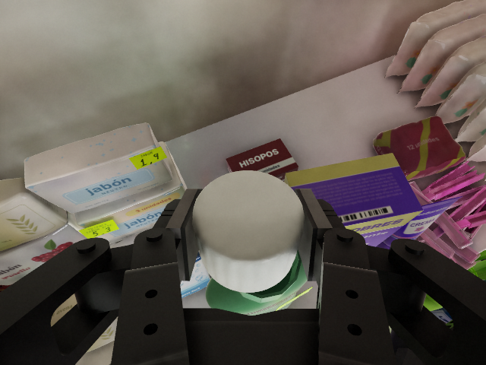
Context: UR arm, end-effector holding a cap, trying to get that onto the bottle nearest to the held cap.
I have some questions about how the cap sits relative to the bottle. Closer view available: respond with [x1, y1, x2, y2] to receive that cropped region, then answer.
[170, 170, 340, 340]
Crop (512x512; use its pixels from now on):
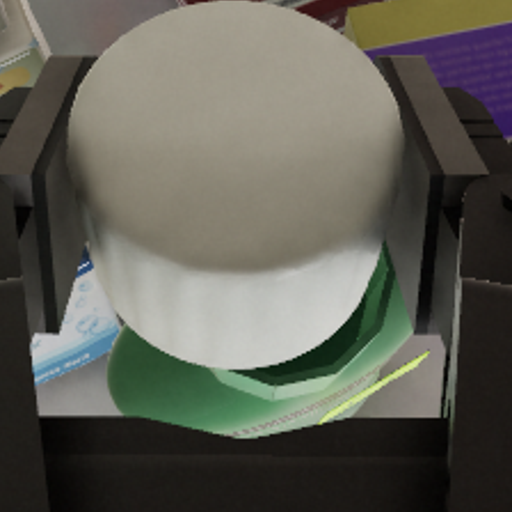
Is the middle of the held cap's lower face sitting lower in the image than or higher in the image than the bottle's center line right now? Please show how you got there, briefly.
Bottom at x=233, y=232, bottle at x=279, y=263
Gap along the axis ≈ 9.9 mm
Pushed straight on, it lands at x=235, y=247
Its miss has a component of 16.8 px up in the image
Scale that way ≈ 6.18 px/mm
Offset = 16.8 / 6.18 = 2.7 mm
So: Higher
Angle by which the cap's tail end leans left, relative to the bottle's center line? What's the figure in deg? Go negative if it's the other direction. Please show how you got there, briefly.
Bottom at x=233, y=232
30 mm back along its center line: x=237, y=134
If it were straight, that would be at x=228, y=170
The difference has a component of 9.0 px right
At about 8.03 px/mm, that's 9.0 / 8.03 = 1.1 mm
Its tail end leans asin(1.1 / 30) = 2° that way, so its bottom points left
So: -2
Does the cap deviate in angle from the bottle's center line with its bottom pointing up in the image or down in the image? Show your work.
Bottom at x=233, y=232
30 mm back along its center line: x=237, y=134
If it were straight, that would be at x=228, y=170
The difference has a component of 37.5 px up in the image
At about 7.69 px/mm, that's 37.5 / 7.69 = 4.9 mm
Its tail end leans asin(4.9 / 30) = 9° that way, so its bottom points down in the image
So: Down
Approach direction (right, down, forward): [0.04, 0.45, 0.89]
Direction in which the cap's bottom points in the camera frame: [0.00, 0.59, 0.81]
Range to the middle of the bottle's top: 14.5 cm
